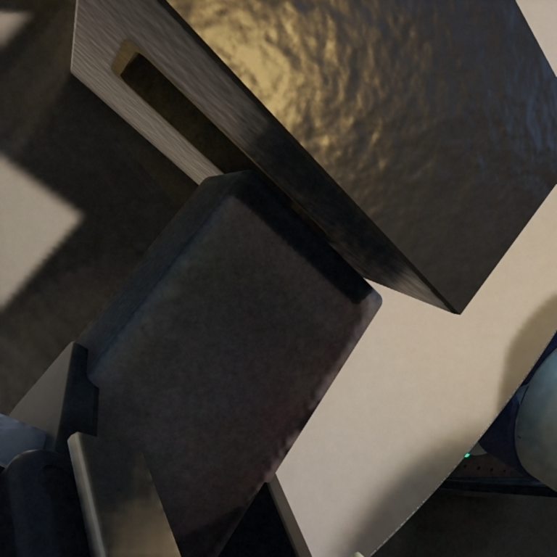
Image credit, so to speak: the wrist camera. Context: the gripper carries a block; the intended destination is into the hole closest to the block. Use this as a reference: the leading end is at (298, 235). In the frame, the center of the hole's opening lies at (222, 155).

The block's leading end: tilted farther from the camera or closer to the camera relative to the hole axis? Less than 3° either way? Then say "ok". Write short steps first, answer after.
Leading end at (298, 235)
50 mm back along its center line: (179, 402)
If it were straight, that would be at (175, 392)
The difference has a component of 6.8 px closer to the camera
At about 1.14 px/mm, that's 6.8 / 1.14 = 6.0 mm
Its back end leans asin(6.0 / 50) = 7° that way, so its leading end points farther from the camera
So: Farther
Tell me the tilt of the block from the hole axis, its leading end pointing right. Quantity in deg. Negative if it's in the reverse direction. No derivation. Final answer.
-2
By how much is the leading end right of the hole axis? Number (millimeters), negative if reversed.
+26.3
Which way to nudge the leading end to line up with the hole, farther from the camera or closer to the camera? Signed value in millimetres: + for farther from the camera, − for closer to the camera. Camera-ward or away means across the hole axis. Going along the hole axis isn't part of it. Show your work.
Leading end at (298, 235), hole at (222, 155)
Gap along the axis ≈ 2.1 mm
Pushed straight in, it lands at (303, 229)
Its miss has a component of 5.9 px farther from the camera
Scale that way ≈ 0.82 px/mm
Offset = 5.9 / 0.82 = 7.2 mm
So: -7.2
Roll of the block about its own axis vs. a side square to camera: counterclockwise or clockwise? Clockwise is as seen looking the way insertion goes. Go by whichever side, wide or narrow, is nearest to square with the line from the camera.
Clockwise
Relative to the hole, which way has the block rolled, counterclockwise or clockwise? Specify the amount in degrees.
0°
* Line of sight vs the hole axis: 78°
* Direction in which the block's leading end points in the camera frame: [0.57, -0.80, 0.19]
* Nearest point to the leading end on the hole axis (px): (217, 162)
